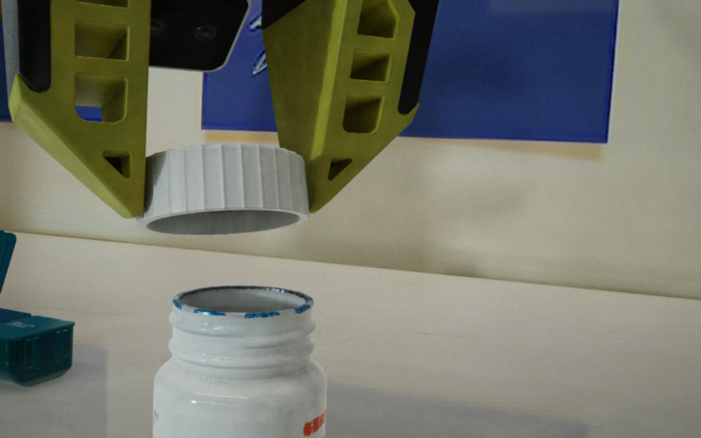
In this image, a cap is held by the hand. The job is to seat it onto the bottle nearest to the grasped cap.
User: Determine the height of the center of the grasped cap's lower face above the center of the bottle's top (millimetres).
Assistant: 19.1
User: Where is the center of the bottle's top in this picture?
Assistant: [244, 297]
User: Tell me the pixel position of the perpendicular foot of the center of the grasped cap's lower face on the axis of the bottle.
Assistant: [246, 223]
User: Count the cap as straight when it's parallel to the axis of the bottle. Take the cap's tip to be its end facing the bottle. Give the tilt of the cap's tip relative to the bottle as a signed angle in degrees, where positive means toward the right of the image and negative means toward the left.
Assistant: +5°
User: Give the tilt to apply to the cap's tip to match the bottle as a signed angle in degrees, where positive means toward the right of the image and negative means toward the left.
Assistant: -5°
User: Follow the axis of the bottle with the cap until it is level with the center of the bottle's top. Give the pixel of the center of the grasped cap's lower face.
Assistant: [222, 299]
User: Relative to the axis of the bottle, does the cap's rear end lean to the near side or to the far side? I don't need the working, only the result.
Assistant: Far side
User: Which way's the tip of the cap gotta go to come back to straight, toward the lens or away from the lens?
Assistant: Away
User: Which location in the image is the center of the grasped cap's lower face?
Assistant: [224, 223]
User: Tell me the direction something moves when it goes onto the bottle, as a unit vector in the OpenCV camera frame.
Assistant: [-0.04, 0.99, 0.09]
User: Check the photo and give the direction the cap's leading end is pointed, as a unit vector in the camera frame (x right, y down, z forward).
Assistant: [0.08, 0.99, -0.15]
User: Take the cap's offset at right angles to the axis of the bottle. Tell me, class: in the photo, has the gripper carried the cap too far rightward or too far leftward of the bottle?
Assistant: It has carried it too far leftward.
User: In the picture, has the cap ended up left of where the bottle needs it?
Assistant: Yes
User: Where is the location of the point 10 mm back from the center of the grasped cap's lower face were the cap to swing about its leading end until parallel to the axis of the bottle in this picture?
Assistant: [225, 183]
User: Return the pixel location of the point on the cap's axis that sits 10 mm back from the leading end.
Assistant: [222, 184]
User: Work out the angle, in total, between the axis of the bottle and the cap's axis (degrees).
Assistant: 16
